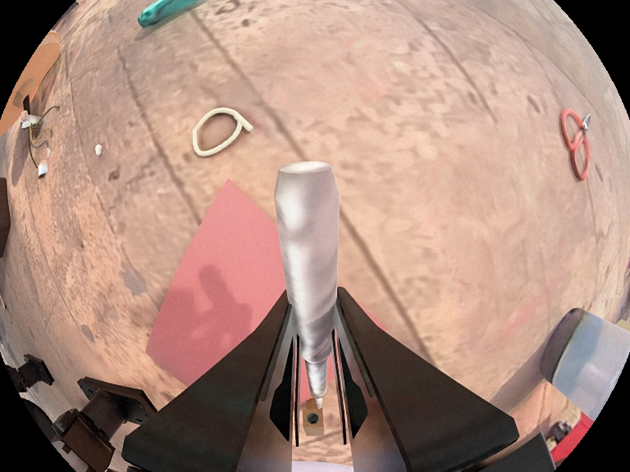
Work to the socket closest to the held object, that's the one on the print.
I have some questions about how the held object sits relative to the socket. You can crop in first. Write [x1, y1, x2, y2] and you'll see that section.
[260, 370, 360, 470]
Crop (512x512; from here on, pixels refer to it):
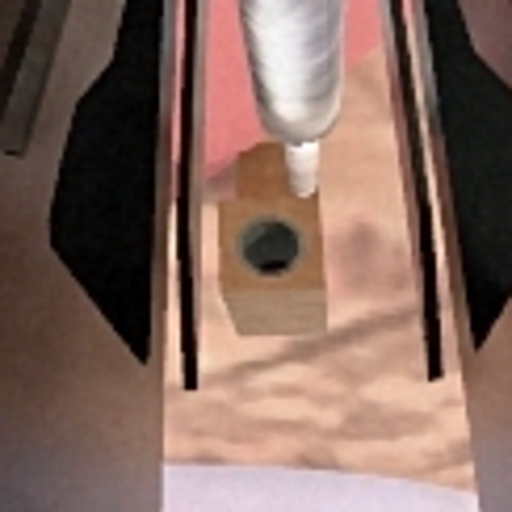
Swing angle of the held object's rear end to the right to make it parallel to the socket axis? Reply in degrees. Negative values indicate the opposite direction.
0
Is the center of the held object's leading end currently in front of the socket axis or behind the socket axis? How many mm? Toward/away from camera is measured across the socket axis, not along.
behind, 7.1 mm
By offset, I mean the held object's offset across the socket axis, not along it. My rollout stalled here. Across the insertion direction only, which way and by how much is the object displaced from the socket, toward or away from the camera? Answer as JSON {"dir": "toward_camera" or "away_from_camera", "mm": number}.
{"dir": "away_from_camera", "mm": 7.1}
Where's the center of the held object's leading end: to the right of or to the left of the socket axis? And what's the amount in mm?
right, 6.3 mm
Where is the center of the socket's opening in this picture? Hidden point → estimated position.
(270, 246)
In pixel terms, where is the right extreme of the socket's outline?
(299, 243)
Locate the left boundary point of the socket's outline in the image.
(240, 248)
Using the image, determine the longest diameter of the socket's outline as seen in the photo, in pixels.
59 px
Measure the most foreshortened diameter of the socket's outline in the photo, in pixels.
50 px
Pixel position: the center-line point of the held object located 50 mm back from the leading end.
(295, 66)
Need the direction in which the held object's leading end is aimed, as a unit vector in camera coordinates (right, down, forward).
[0.03, 0.86, 0.50]
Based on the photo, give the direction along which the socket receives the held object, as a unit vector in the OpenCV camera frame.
[0.03, 0.86, 0.51]
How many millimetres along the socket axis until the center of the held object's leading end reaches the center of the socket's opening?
Can't tell exactly when looking along the axis: probably 2 to 24 mm. A side view would help.
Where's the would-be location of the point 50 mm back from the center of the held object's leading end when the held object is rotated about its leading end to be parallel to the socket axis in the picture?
(295, 68)
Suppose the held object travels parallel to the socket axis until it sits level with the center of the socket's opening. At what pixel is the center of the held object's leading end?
(304, 203)
